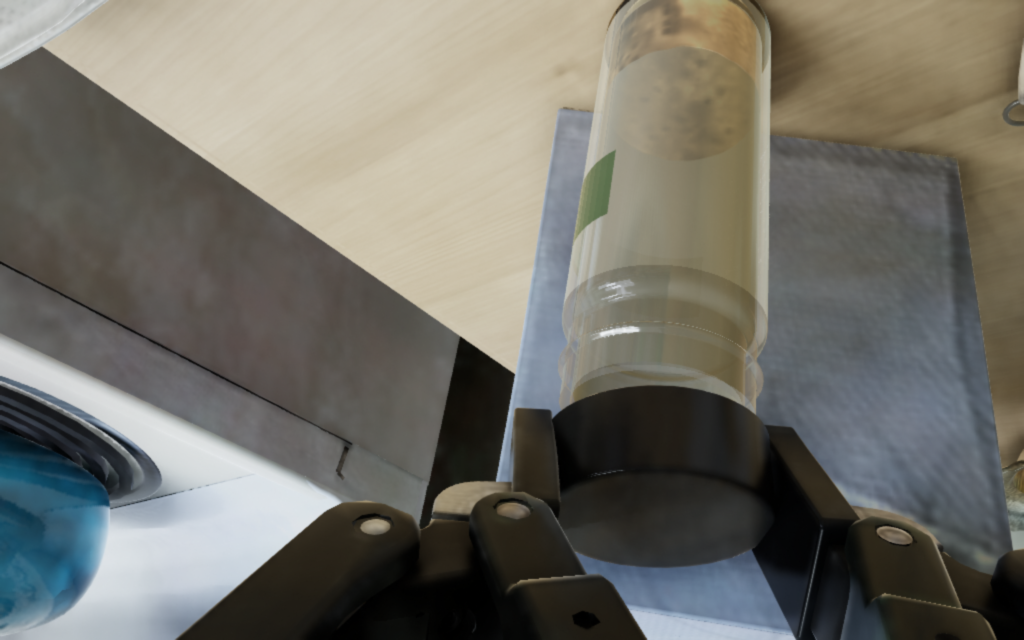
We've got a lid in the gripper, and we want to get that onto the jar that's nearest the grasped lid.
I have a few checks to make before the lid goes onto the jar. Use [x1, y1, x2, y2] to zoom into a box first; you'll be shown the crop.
[510, 250, 850, 590]
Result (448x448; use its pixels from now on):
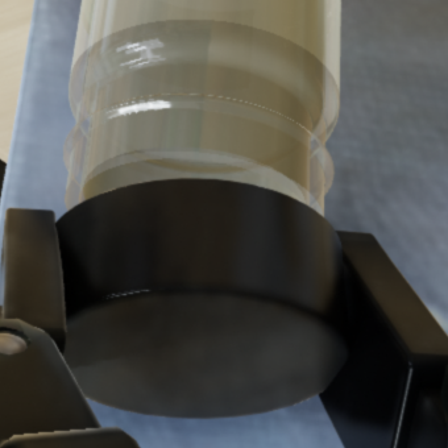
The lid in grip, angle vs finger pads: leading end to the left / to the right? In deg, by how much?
Right, 2°
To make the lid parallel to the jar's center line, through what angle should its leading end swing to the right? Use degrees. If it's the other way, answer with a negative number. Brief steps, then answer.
Leading end at [189, 257]
10 mm back along its center line: [191, 321]
If it were straight, that would be at [184, 324]
The difference has a component of 7.0 px to the right
At about 7.45 px/mm, that's 7.0 / 7.45 = 0.9 mm
Its back end leans asin(0.9 / 10) = 5° that way, so its leading end points to the left
Answer: 5
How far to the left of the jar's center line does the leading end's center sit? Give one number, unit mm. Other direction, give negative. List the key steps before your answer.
Leading end at [189, 257], jar at [191, 214]
Gap along the axis ≈ 5.6 mm
Pushed straight on, it lands at [192, 221]
Its miss has a component of 1.6 px to the right
Scale that way ≈ 7.1 px/mm
Offset = 1.6 / 7.1 = 0.2 mm
Answer: -0.2
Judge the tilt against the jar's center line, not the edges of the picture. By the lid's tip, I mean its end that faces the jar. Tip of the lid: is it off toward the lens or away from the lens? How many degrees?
Away from the lens, 5°
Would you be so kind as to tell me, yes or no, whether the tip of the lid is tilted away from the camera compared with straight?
Yes
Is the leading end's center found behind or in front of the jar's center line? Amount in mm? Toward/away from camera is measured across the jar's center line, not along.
Behind, 2.0 mm
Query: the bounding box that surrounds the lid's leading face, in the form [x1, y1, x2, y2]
[43, 176, 341, 323]
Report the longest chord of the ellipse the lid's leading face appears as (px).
298 px
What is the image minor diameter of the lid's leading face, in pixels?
147 px
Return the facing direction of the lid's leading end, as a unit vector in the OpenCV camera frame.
[0.07, -0.79, 0.60]
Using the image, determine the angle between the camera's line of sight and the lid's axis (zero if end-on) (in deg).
61°
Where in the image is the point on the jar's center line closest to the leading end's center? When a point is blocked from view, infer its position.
[188, 251]
